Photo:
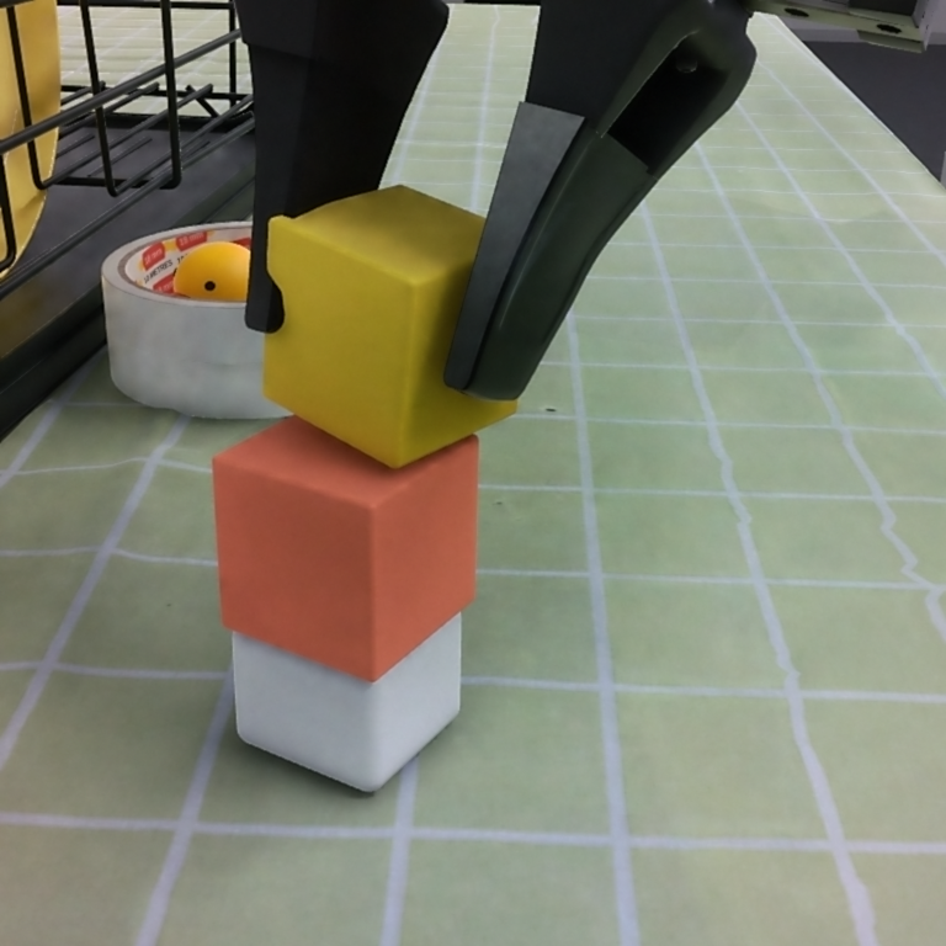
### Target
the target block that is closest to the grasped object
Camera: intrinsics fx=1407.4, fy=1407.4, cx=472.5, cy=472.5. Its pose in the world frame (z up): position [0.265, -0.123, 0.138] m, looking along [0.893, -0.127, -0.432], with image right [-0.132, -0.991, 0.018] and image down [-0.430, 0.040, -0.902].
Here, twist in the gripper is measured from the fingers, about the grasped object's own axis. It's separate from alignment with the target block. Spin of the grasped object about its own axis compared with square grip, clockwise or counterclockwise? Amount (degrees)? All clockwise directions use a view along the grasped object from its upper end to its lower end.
Clockwise, 12°
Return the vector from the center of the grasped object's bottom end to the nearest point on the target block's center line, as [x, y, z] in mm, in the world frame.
[-9.2, 8.4, 0.0]
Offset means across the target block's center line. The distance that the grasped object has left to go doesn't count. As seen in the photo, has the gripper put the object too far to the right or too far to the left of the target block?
It has put it too far to the right.
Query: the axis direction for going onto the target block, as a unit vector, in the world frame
[0.00, 0.00, -1.00]
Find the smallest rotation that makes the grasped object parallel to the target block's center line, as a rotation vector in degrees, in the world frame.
[-4, 5, 0]
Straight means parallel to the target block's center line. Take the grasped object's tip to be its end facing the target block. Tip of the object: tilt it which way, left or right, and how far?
5° to the right
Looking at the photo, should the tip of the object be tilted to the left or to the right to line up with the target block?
To the right.
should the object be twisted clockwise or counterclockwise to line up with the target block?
counterclockwise
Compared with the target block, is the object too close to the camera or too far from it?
Too far
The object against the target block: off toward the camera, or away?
away
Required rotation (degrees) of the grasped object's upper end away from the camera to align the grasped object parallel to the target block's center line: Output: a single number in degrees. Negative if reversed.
5
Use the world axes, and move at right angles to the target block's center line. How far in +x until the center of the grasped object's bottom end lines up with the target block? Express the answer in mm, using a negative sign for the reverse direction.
-9.2
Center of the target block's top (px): (348, 444)
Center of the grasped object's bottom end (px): (390, 406)
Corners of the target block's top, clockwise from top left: (207, 456), (328, 392), (482, 432), (371, 505)
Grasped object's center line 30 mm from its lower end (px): (403, 254)
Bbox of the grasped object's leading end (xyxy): [259, 349, 518, 472]
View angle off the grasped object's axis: 62°
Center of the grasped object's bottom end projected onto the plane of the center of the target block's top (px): (390, 422)
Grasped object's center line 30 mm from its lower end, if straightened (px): (389, 249)
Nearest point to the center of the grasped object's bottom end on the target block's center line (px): (347, 427)
